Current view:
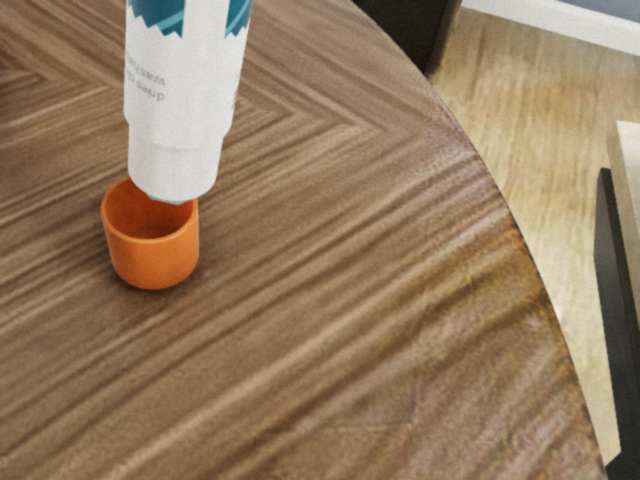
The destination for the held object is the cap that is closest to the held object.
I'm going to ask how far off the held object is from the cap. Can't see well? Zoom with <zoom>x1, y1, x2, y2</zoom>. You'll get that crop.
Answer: <zoom>0, 0, 390, 390</zoom>
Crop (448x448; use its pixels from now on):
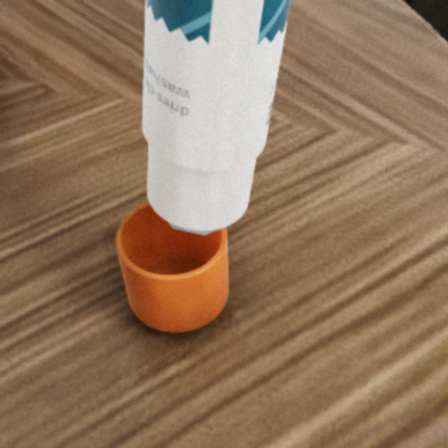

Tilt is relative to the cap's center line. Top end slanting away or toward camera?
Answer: away

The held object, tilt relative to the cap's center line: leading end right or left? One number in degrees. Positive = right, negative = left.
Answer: -7

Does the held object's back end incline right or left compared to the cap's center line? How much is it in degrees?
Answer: 7° right

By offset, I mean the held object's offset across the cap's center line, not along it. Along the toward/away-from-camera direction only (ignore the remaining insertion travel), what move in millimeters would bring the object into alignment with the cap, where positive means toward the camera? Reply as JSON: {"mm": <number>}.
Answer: {"mm": 1.9}

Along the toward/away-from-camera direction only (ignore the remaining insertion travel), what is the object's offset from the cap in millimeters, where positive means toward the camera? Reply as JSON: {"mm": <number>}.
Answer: {"mm": -1.9}

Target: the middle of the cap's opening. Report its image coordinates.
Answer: [172, 236]

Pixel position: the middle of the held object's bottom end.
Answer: [197, 206]

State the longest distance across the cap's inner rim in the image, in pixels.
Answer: 101

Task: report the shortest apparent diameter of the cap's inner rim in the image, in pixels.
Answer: 74

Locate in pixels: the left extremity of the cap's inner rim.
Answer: [120, 240]

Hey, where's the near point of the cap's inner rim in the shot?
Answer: [175, 275]

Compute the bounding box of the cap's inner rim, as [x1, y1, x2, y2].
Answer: [120, 200, 222, 275]

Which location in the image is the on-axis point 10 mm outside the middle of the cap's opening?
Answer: [168, 208]

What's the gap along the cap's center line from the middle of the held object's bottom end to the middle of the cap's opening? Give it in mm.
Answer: 7.7 mm

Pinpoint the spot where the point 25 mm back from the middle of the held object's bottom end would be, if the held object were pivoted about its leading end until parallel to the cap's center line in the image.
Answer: [190, 125]

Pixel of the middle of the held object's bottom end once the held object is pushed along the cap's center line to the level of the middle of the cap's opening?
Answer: [199, 227]
